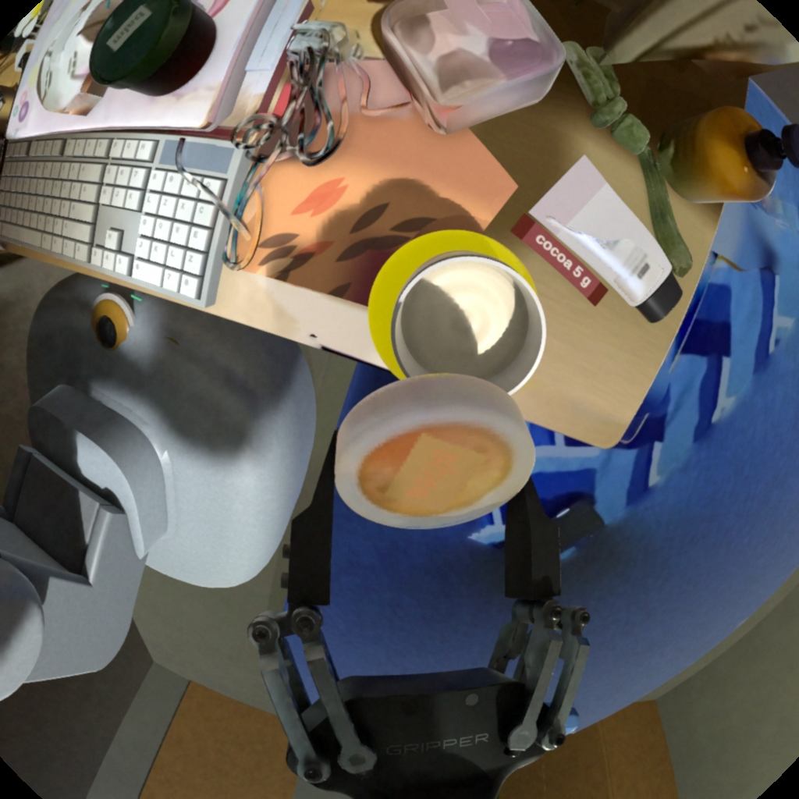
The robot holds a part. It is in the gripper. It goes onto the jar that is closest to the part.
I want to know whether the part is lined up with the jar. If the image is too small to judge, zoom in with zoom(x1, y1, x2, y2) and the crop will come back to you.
zoom(260, 190, 690, 620)
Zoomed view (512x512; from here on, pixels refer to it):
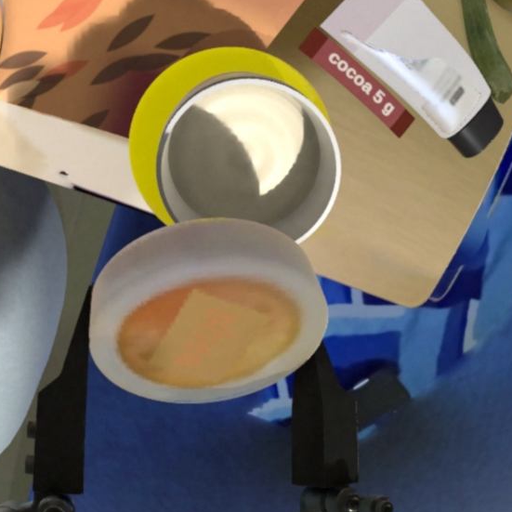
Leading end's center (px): (205, 305)
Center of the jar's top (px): (250, 173)
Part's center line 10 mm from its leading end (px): (209, 331)
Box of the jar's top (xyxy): [156, 79, 339, 258]
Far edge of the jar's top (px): (255, 258)
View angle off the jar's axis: 15°
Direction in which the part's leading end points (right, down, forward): [-0.07, -0.67, 0.74]
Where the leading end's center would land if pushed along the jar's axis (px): (206, 268)

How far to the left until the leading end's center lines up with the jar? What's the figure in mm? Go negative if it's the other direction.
-18

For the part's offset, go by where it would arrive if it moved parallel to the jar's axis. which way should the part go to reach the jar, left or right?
right

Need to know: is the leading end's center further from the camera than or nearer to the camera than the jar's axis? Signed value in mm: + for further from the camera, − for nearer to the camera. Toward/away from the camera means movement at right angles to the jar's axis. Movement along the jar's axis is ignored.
33

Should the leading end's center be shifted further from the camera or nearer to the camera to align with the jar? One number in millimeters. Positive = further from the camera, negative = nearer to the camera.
-33

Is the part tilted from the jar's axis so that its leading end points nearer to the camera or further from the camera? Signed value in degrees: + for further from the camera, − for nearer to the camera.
-19

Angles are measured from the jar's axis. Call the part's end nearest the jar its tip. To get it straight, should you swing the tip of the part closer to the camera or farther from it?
farther
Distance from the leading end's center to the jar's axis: 38 mm
